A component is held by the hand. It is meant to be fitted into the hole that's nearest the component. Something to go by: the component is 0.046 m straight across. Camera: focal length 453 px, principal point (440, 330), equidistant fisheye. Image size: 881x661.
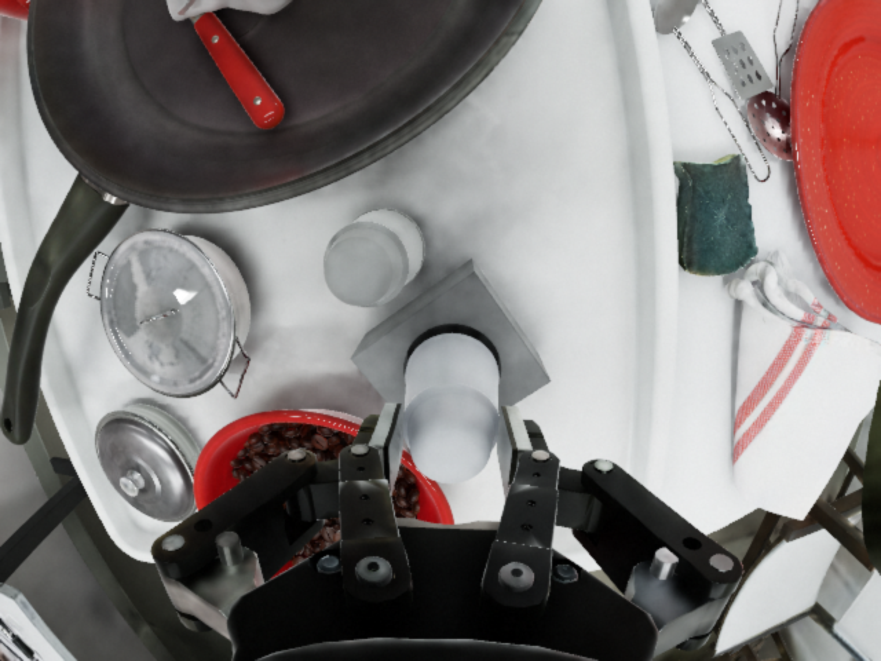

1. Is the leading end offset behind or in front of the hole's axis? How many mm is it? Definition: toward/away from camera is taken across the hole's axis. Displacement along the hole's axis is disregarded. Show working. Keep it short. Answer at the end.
Leading end at (452, 376), hole at (452, 370)
Gap along the axis ≈ 0.9 mm
Pushed straight in, it lands at (452, 376)
Its miss has a component of 5.4 px away from the viewer
Scale that way ≈ 1.86 px/mm
Offset = 5.4 / 1.86 = 2.9 mm
Answer: 2.9 mm behind
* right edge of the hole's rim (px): (501, 372)
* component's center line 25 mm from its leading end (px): (451, 399)
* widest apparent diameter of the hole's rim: 98 px
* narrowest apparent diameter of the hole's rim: 90 px
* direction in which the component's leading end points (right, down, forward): [0.03, -0.31, 0.95]
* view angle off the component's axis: 24°
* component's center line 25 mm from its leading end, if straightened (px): (451, 399)
